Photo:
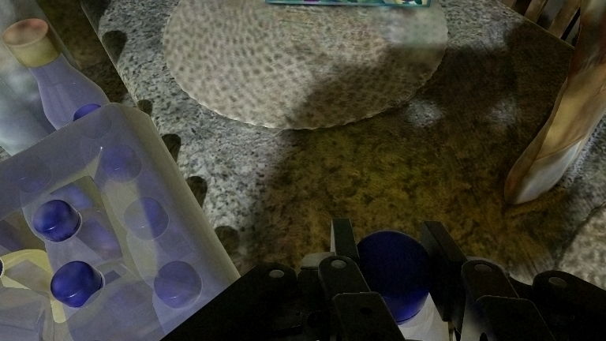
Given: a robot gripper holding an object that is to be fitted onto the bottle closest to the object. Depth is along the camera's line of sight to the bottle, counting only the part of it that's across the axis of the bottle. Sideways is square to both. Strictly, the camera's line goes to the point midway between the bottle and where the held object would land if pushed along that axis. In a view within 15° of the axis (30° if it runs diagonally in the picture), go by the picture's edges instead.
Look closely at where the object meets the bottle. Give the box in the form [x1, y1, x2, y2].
[290, 181, 450, 341]
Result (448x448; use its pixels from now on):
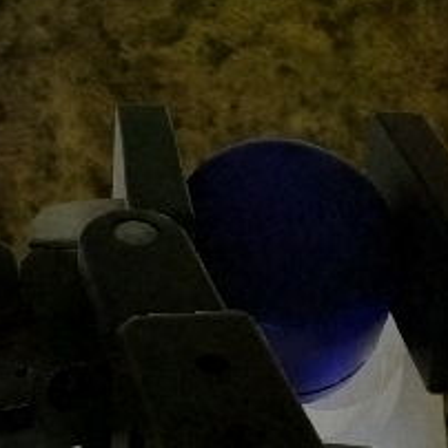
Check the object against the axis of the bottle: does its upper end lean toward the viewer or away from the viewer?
away
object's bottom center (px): (266, 297)
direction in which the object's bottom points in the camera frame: [0.01, 0.67, 0.75]
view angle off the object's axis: 27°
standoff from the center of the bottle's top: 5 mm
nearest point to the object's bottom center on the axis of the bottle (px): (320, 303)
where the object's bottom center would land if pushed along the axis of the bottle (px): (262, 309)
